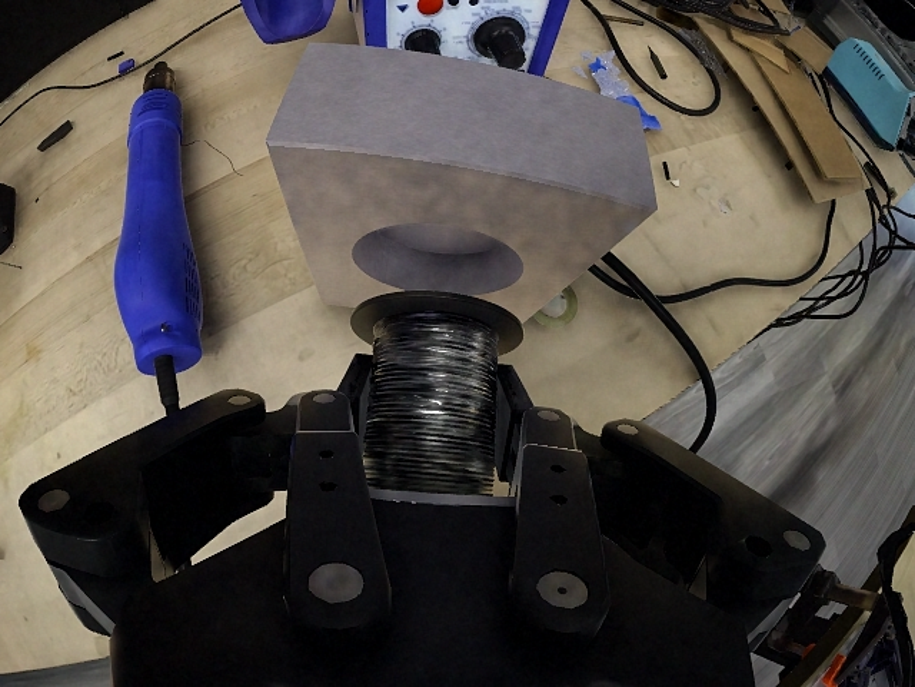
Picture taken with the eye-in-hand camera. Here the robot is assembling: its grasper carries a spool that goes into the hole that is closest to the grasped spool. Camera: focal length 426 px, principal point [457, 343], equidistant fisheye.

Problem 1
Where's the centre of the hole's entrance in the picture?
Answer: [437, 266]

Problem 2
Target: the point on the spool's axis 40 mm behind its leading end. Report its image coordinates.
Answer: [426, 456]

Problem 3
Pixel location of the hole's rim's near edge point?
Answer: [440, 223]

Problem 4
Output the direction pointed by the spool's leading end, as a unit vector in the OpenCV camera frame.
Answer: [0.06, -0.94, 0.34]

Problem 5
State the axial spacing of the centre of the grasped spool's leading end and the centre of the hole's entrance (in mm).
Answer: 23 mm

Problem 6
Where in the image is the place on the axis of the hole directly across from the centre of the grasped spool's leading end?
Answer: [430, 331]

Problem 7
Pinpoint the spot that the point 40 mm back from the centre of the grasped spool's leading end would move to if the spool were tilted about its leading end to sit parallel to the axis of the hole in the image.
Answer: [425, 456]

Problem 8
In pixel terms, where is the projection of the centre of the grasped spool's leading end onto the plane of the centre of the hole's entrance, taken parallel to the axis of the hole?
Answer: [443, 263]

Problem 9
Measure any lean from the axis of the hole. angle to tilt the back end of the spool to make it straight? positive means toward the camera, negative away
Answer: -6°

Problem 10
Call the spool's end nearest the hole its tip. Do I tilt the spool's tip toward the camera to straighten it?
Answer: Yes.

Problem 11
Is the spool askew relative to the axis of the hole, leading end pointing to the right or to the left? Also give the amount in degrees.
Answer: Left, 1 degree

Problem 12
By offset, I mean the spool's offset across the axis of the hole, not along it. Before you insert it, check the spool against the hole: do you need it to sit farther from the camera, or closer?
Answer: Farther

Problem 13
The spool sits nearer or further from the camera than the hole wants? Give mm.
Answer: Nearer, 3 mm.
